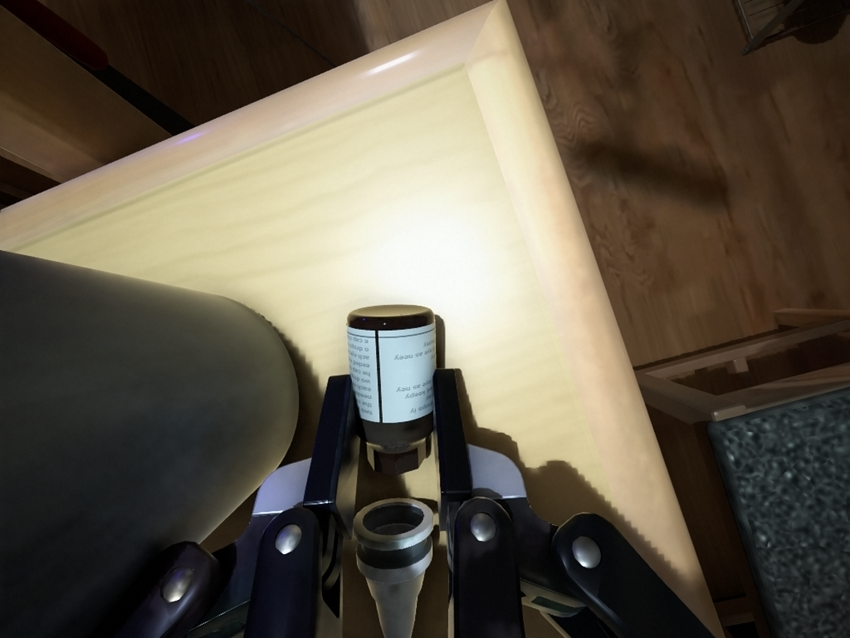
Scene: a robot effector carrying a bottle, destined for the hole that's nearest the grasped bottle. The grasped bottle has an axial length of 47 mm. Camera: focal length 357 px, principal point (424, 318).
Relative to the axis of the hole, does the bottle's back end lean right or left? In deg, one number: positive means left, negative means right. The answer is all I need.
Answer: 0

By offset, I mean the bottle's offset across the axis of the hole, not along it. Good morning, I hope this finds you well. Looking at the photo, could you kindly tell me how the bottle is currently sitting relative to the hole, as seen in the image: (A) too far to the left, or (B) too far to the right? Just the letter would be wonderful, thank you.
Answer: B

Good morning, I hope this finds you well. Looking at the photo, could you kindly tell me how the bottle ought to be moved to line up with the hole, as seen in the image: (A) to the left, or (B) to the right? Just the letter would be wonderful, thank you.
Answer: A

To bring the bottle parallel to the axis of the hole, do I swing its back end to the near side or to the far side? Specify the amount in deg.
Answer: 11° to the far side

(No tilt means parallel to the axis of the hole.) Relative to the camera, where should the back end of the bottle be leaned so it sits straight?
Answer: Away from the camera

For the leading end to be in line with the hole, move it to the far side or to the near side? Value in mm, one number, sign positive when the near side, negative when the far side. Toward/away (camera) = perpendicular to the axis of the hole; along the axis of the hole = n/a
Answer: 3

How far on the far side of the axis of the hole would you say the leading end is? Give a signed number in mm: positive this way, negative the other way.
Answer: 3
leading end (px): (396, 457)
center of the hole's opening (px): (393, 517)
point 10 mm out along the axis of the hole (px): (392, 484)
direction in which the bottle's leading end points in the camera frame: [0.03, 0.98, 0.18]

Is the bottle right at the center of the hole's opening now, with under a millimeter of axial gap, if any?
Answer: no
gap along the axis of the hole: 17 mm
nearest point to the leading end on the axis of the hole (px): (391, 461)
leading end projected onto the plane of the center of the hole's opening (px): (399, 512)
